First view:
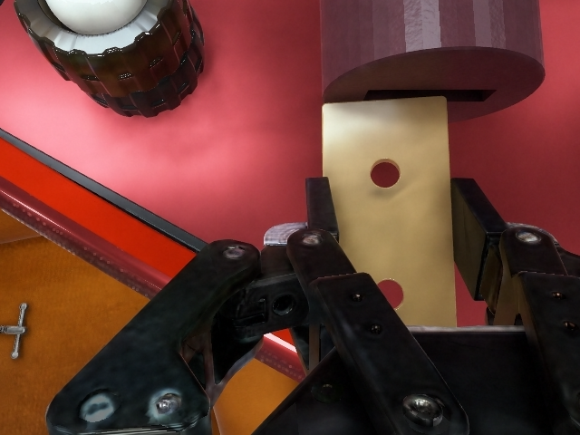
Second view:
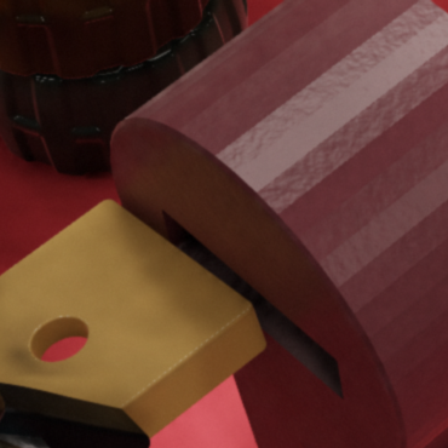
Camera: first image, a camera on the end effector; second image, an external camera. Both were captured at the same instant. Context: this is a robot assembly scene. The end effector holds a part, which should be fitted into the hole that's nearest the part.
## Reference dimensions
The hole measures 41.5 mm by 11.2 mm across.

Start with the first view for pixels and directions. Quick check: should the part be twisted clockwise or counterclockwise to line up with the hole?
clockwise
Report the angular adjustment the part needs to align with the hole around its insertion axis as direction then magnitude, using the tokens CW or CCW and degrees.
CW 12
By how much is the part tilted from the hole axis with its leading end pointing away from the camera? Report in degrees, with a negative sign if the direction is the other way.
0
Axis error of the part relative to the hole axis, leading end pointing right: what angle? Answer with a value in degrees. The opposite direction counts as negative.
+1
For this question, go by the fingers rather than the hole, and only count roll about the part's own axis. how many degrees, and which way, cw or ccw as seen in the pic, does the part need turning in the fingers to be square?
10° cw
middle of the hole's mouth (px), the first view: (428,95)
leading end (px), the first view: (382,104)
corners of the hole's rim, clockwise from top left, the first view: (368,89), (497,89), (483,101), (362,102)
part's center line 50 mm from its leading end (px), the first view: (387,254)
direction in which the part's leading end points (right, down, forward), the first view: [0.00, -0.99, 0.13]
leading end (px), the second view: (187,268)
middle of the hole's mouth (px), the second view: (251,302)
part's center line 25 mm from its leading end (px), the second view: (65,360)
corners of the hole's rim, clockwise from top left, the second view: (161,208), (337,360), (343,400), (171,249)
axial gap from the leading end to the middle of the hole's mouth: 1.6 mm
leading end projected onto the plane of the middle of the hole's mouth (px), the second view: (195,263)
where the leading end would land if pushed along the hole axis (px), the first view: (382,99)
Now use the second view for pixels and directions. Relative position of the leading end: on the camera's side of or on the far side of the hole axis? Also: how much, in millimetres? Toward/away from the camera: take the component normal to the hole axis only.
far side, 10.4 mm
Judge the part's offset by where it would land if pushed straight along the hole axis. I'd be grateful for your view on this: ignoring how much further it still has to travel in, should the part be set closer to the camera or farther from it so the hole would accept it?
closer
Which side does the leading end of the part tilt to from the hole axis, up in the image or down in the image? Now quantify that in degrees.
down, 1°
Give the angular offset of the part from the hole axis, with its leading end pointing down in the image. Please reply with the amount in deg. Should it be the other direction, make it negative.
+1
